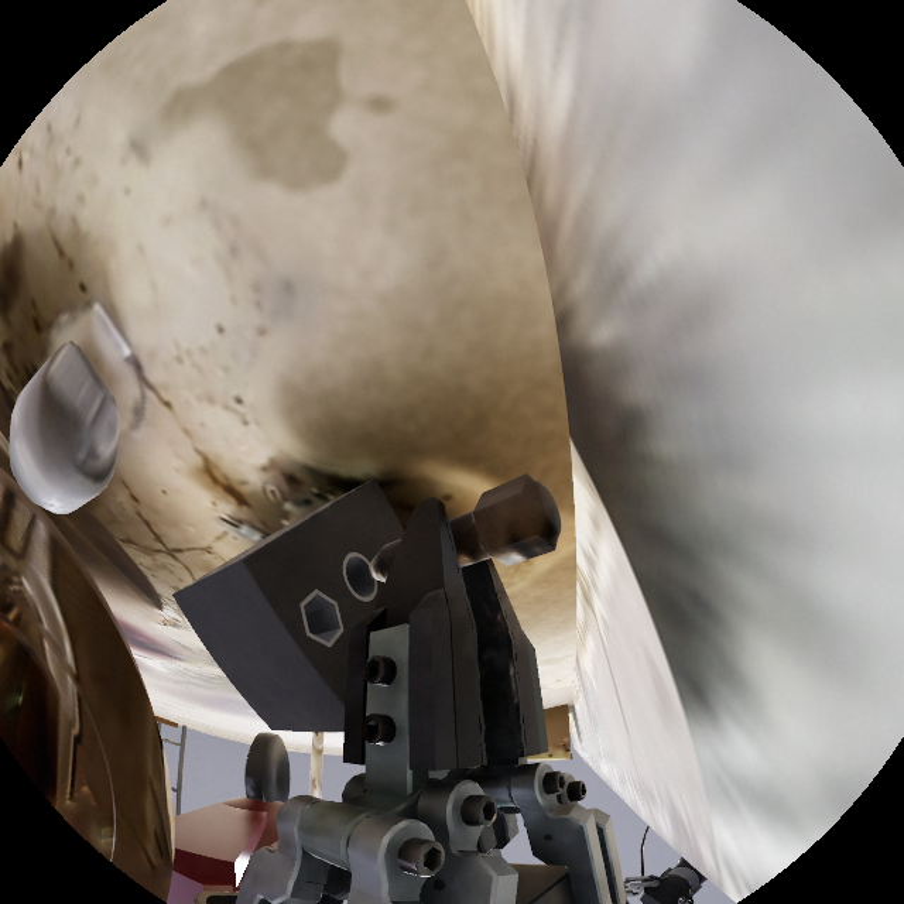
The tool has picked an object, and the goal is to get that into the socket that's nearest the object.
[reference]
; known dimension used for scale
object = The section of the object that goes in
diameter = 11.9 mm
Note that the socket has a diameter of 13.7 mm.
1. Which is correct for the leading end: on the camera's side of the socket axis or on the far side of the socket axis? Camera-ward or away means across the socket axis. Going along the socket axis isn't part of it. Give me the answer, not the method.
camera's side

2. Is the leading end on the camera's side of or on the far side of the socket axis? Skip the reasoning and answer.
camera's side

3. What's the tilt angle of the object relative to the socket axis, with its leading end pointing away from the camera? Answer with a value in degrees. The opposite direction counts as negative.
10

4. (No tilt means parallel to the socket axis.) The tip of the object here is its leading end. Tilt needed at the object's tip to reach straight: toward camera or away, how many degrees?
Toward, 10°

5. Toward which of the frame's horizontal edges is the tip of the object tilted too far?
Toward the top edge

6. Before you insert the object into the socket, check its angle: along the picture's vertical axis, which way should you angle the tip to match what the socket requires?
Down
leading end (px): (375, 570)
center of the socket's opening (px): (360, 576)
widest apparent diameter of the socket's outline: 43 px
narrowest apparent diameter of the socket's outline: 26 px
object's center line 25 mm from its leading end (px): (443, 547)
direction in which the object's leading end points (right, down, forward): [-0.80, 0.41, 0.45]

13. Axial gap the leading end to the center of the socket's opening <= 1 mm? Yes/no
no
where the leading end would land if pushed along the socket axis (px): (348, 580)
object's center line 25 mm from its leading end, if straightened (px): (449, 541)
